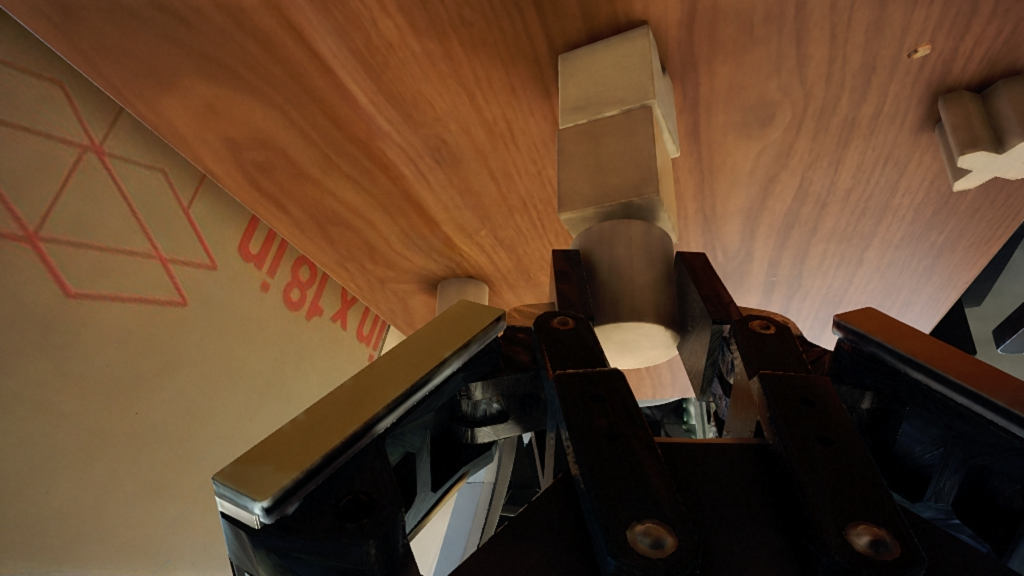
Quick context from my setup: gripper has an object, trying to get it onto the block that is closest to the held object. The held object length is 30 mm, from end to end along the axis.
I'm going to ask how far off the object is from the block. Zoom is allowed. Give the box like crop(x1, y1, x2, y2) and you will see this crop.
crop(480, 160, 740, 420)
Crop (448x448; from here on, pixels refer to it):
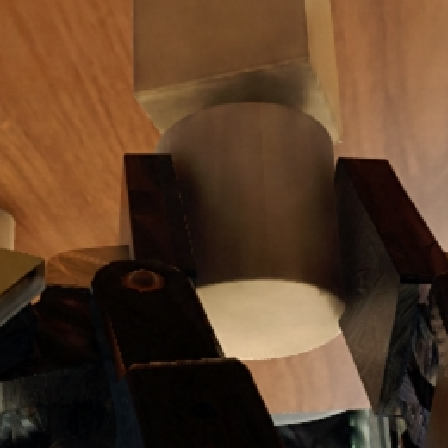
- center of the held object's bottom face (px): (242, 152)
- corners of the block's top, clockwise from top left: (130, 96), (310, 58), (346, 144), (186, 172)
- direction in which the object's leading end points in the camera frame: [0.03, -0.87, 0.50]
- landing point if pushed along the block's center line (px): (239, 109)
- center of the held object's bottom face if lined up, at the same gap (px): (244, 163)

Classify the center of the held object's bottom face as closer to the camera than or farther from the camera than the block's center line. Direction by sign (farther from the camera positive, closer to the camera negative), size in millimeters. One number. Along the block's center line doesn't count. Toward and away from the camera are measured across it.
-3.8

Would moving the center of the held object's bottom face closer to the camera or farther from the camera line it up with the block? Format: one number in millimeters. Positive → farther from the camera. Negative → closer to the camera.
3.8

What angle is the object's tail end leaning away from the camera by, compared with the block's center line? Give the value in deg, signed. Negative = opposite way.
-6

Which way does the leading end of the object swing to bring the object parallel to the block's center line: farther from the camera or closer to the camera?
closer
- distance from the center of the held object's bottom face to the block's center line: 3.8 mm
